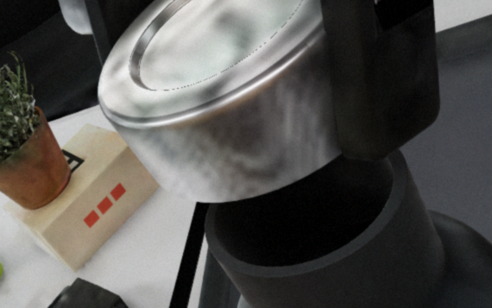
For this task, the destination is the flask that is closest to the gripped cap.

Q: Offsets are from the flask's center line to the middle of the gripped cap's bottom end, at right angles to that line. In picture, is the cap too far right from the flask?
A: Yes
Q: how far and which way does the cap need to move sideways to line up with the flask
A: 3.3 mm left
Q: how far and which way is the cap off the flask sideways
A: 3.3 mm right
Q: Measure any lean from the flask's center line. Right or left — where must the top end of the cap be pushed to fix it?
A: It must be pushed to the right.
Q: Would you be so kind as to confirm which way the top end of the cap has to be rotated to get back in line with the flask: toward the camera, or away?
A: Away
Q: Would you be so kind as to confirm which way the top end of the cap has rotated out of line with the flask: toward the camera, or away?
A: Toward
